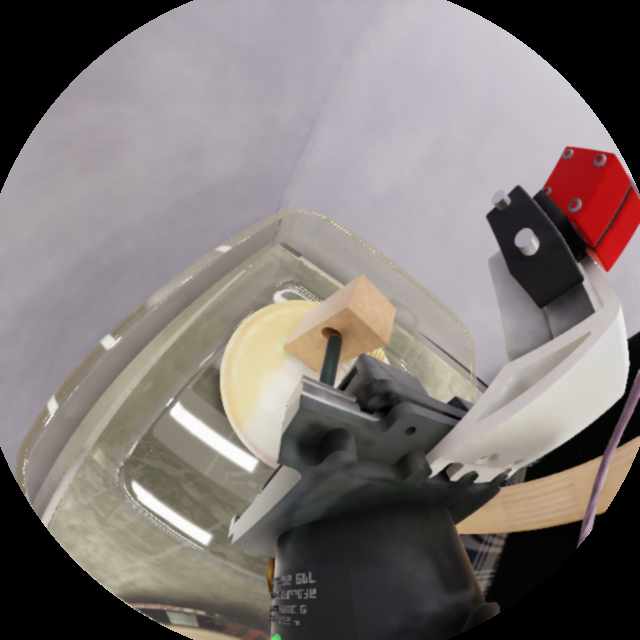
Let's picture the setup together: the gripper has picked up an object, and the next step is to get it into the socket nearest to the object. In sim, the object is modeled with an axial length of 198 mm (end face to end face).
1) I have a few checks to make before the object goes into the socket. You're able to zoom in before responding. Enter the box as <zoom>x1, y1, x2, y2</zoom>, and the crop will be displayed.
<zoom>290, 280, 390, 380</zoom>
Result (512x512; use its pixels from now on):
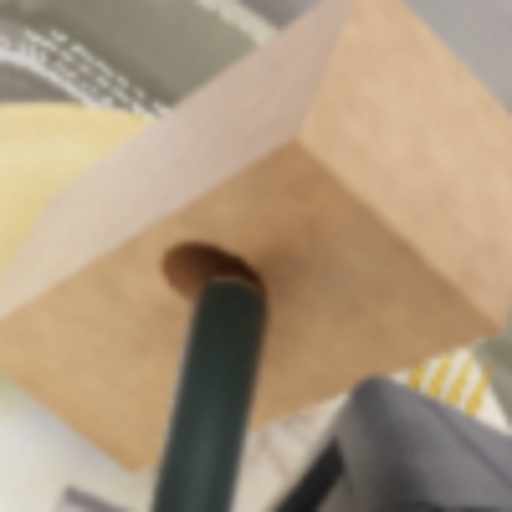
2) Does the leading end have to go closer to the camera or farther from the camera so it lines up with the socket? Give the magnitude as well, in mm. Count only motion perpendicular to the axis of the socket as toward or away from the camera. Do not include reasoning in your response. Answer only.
2 mm farther
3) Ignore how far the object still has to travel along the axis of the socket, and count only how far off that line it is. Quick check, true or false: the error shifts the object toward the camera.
True
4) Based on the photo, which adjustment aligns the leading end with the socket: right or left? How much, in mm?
4 mm left
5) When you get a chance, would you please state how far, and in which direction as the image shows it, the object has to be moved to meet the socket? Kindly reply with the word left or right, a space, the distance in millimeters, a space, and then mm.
left 4 mm
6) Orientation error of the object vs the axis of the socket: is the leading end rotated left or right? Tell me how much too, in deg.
9.3° left
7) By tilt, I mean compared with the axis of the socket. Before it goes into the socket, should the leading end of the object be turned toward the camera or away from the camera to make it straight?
toward
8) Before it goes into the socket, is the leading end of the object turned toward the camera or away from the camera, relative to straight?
away
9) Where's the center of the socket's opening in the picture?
(213, 280)
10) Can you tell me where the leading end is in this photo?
(235, 291)
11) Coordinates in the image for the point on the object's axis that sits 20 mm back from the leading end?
(216, 387)
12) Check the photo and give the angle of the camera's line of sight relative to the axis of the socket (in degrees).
51.5
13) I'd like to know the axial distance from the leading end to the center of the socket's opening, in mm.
2
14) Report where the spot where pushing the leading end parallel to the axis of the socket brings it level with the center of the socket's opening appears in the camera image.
(239, 282)
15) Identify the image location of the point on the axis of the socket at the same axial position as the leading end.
(209, 290)
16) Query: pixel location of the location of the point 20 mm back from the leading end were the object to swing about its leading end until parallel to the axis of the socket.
(194, 384)
